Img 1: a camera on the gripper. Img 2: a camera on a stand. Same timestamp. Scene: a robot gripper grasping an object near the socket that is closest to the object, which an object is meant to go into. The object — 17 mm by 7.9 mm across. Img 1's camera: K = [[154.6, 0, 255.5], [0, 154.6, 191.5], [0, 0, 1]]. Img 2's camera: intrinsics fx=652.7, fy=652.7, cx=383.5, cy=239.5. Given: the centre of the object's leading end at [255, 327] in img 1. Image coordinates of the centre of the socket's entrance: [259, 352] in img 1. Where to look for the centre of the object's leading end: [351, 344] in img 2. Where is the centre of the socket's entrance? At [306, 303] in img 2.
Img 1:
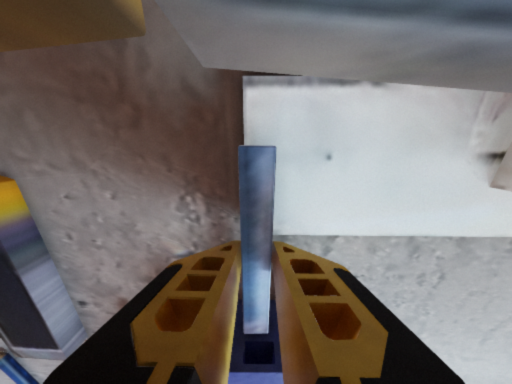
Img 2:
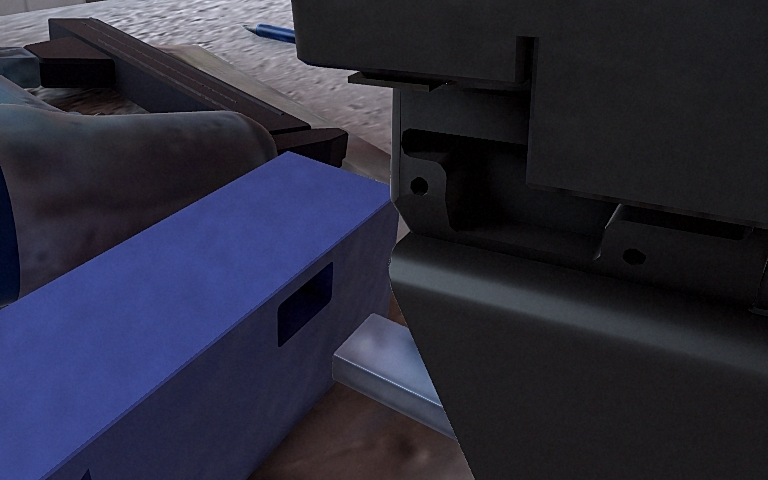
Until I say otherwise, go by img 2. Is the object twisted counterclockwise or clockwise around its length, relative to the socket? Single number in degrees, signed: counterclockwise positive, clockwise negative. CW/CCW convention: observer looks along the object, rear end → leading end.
1
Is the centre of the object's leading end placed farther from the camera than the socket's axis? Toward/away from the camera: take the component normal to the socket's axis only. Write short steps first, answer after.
Img 2: leading end at [351, 344], socket at [306, 303]
Img 1: leading end at [255, 327], socket at [259, 352]
Let g be the gap along the axis, d the offset away from img 2's camera, and s the offset downward in img 2
s ≈ 4.1 mm
In img 2 it looks 13.0 mm out along the axis: 0.9 g + 0.44 d - 0.01 s = 13.0
In img 1 it looks -2.3 mm across the axis (right is positive): -0.72 d + 0.69 s = -2.3
Solving: g = 11.0 mm, d = 7.1 mm
=> yes
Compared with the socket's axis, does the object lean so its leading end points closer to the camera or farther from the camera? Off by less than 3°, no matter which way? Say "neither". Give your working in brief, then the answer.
Leading end at [351, 344]
10 mm back along its center line: [390, 362]
If it were straight, that would be at [390, 361]
The difference has a component of 0.0 px farther from the camera
At about 1.39 px/mm, that's 0.0 / 1.39 = 0.0 mm
Its rear end leans asin(0.0 / 10) = 0° that way
=> neither
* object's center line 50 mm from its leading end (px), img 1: [256, 270]
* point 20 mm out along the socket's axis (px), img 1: [259, 332]
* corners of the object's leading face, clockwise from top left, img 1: [244, 321], [267, 321], [268, 334], [243, 334]
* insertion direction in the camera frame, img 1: [0.00, 0.95, 0.31]
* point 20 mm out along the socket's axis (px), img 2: [384, 338]
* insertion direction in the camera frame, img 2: [-0.87, -0.33, 0.38]
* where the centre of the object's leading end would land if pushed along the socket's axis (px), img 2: [311, 325]
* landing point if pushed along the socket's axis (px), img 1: [255, 337]
